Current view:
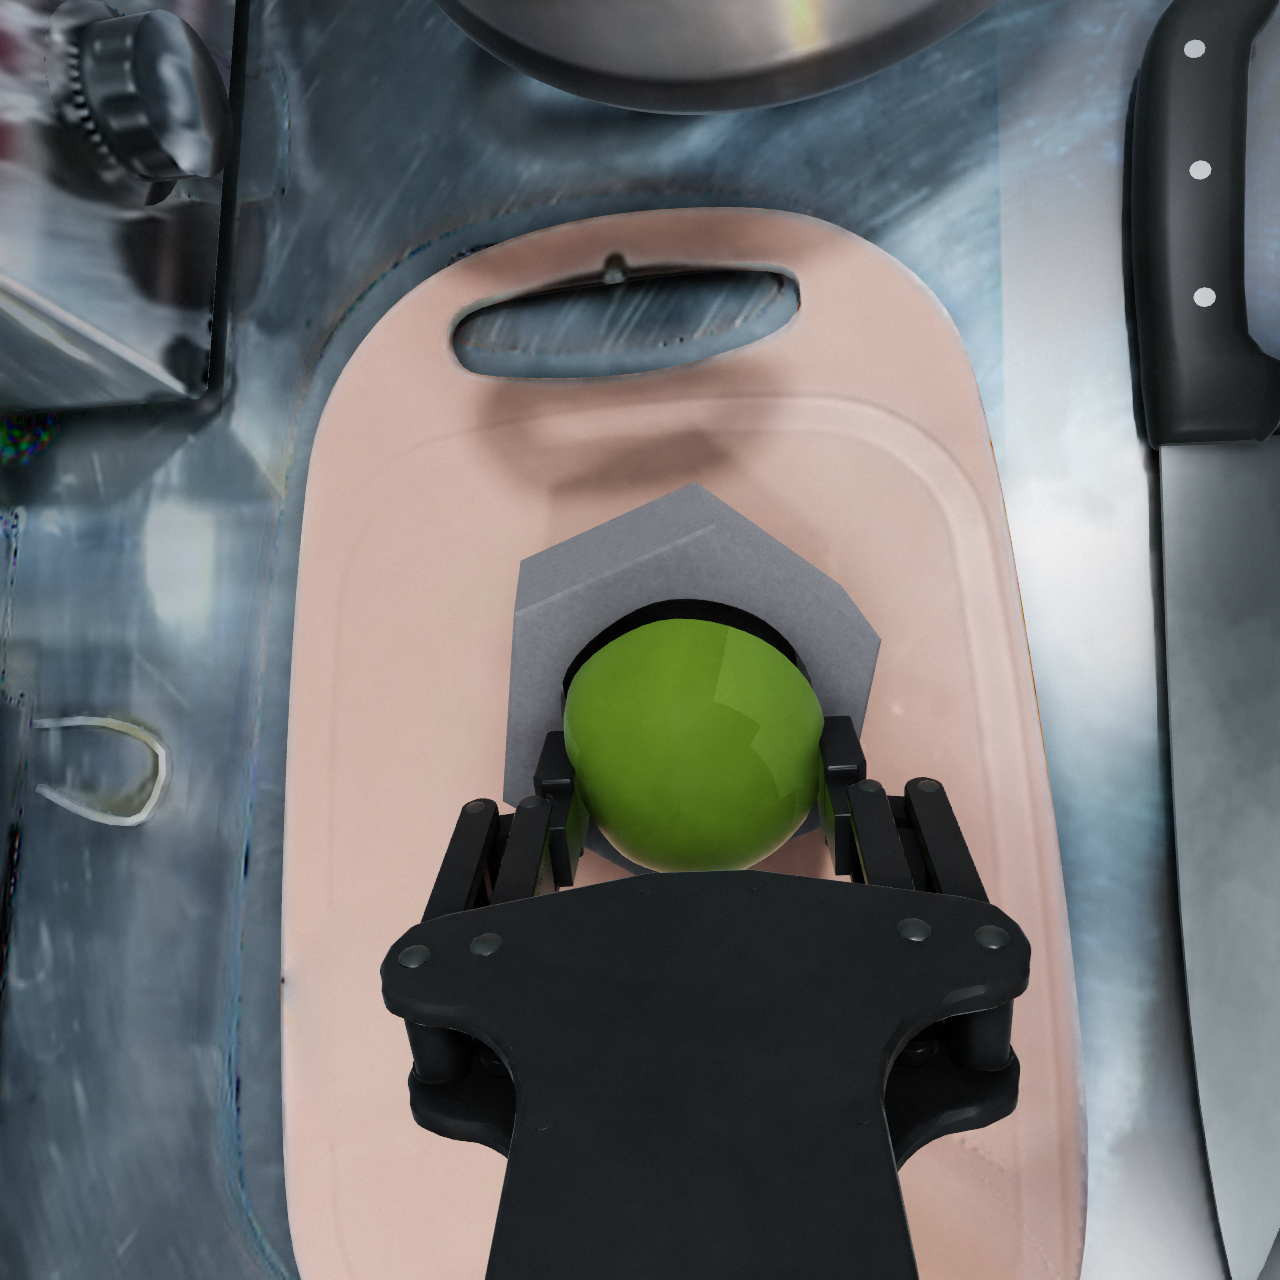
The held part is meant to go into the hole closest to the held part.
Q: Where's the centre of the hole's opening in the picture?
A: x=688, y=723
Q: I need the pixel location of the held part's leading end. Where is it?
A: x=694, y=738
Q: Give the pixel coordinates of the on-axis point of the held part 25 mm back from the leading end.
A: x=686, y=813
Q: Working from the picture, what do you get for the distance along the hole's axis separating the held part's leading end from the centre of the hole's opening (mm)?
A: 5.9 mm
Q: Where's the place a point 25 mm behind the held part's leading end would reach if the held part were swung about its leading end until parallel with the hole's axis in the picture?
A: x=710, y=803
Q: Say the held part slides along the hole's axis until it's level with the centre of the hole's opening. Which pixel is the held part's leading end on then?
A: x=690, y=724
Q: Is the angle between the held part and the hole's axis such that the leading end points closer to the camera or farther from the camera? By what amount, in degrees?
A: Closer, 3 degrees
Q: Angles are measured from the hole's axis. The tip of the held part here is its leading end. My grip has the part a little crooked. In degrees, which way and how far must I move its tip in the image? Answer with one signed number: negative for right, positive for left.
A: 11°
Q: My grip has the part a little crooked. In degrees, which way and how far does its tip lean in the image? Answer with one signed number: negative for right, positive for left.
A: -11°
